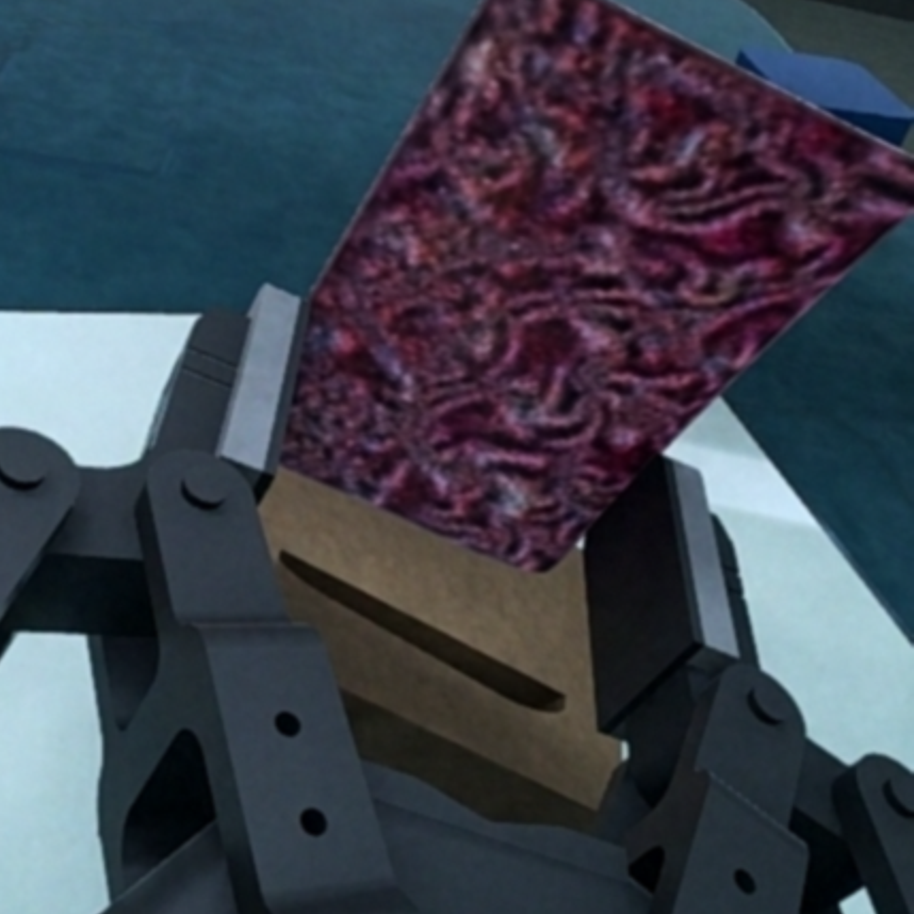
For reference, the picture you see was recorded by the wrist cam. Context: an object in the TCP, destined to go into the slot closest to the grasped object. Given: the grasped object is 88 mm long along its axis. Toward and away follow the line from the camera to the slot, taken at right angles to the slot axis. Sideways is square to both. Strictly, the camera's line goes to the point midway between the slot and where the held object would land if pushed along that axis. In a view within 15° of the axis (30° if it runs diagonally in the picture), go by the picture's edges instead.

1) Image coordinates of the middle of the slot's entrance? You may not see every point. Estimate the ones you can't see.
[427, 641]

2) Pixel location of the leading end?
[392, 512]

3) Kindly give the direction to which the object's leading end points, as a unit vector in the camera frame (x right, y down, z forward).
[-0.42, 0.60, 0.68]

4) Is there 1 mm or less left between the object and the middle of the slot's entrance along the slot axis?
no

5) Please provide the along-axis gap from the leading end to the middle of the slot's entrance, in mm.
17.4 mm

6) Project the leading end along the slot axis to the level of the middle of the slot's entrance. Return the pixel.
[333, 560]

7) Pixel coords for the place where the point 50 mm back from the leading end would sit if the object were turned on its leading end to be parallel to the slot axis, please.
[609, 334]

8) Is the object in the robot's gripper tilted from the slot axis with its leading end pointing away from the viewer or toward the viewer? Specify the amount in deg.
away, 4.4°

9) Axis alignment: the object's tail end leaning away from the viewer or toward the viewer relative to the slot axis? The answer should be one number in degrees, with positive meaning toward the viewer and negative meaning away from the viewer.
4.4

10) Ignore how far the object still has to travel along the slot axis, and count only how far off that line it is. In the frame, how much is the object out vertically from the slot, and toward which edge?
20.2 mm, toward the top edge

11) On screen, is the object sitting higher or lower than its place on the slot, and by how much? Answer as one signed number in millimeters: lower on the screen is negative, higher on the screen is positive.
+20.2 mm

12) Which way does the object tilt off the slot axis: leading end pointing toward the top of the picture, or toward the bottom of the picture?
down

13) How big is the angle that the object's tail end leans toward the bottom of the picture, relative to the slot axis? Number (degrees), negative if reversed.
-8.0

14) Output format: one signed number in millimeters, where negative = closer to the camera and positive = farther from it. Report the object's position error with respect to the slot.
-6.9

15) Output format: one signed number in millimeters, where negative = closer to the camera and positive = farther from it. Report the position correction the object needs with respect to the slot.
6.9

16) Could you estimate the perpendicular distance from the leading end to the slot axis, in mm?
21.3 mm
